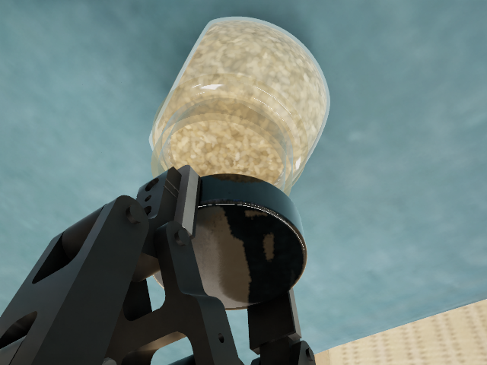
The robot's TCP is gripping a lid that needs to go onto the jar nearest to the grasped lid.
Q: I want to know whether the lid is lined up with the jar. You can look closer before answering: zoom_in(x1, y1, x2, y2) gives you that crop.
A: zoom_in(70, 30, 350, 310)
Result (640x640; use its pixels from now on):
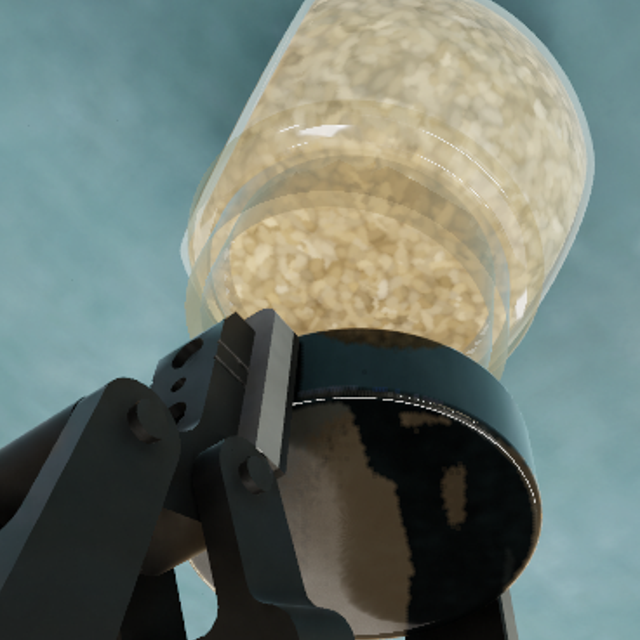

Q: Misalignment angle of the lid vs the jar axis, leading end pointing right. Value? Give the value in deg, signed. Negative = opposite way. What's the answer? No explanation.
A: -7

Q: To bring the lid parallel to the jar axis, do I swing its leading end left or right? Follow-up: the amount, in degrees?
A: right, 7°

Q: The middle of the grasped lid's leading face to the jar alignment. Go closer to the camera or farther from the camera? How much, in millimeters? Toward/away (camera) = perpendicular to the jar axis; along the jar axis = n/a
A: closer, 24 mm

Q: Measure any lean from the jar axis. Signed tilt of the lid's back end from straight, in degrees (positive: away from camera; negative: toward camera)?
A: -2°

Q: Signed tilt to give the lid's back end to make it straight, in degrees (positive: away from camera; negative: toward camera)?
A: +2°

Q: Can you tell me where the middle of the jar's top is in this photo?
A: [344, 337]

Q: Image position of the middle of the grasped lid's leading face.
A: [361, 461]

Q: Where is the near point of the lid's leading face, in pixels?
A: [396, 328]

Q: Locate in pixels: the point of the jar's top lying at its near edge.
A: [376, 195]

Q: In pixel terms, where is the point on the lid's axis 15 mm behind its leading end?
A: [360, 518]

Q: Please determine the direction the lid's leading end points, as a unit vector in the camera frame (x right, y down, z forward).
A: [-0.01, -0.60, 0.80]

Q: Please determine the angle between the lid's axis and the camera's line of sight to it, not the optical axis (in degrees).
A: 44°

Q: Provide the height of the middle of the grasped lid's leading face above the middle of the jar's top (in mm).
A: 7 mm

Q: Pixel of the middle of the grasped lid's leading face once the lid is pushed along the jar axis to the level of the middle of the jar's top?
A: [367, 435]

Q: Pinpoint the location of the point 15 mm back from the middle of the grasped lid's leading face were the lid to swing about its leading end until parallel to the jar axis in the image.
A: [349, 519]

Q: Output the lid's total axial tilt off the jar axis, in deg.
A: 8°
